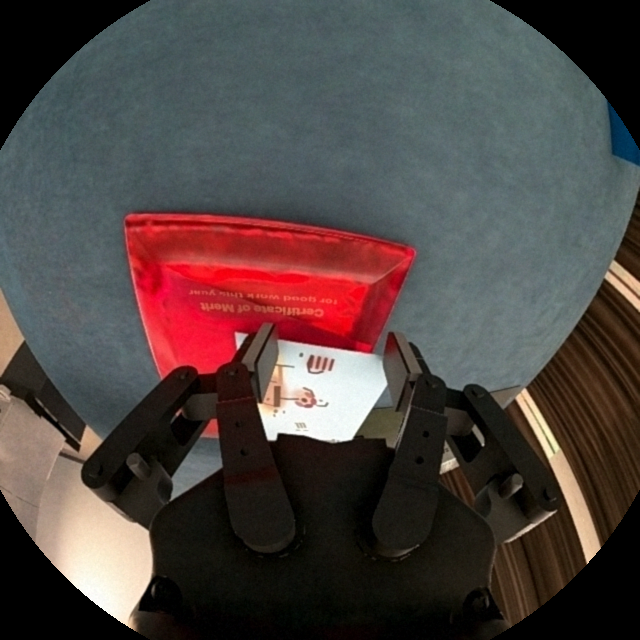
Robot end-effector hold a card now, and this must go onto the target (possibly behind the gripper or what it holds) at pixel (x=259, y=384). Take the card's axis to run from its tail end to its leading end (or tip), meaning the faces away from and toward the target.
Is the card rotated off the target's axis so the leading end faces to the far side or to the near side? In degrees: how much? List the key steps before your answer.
If it were straight, the card would be seen about 57° from end-on
It's seen about 59° from end-on
Its tail end leans 59 - 57 = 2° to the far side, so its leading end points to the near side
=> 2° to the near side
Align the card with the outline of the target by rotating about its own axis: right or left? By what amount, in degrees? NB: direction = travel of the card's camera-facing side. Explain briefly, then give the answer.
Across its leading end, its midline runs from (243, 385) to (374, 403)
Matched to the target, that would run from (243, 383) to (372, 405)
So it's rolled about 4° left
=> 4° right
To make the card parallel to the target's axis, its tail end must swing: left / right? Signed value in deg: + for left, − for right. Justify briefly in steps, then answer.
Leading end at (309, 396)
10 mm back along its center line: (307, 409)
If it were straight, that would be at (311, 408)
The difference has a component of 3.1 px left
At about 1.5 px/mm, that's 3.1 / 1.5 = 2.1 mm
Its tail end leans asin(2.1 / 10) = 12° that way, so its leading end points right
=> -12
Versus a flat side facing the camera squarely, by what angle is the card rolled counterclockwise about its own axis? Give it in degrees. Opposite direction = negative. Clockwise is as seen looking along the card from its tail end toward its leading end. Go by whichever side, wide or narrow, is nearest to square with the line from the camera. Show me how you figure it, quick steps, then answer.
Across its leading end, its midline runs from (243, 385) to (374, 403)
Square to the camera, that would run from (243, 387) to (375, 401)
So it's rolled about 3° clockwise
=> -3
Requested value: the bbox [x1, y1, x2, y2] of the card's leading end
[234, 331, 402, 432]
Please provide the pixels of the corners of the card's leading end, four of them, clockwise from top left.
(234, 331), (402, 356), (355, 432), (250, 418)
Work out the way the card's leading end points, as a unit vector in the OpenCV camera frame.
[0.07, -0.66, 0.75]
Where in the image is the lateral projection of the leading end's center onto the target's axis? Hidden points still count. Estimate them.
(259, 400)
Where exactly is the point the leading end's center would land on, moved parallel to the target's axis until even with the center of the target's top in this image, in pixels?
(306, 379)
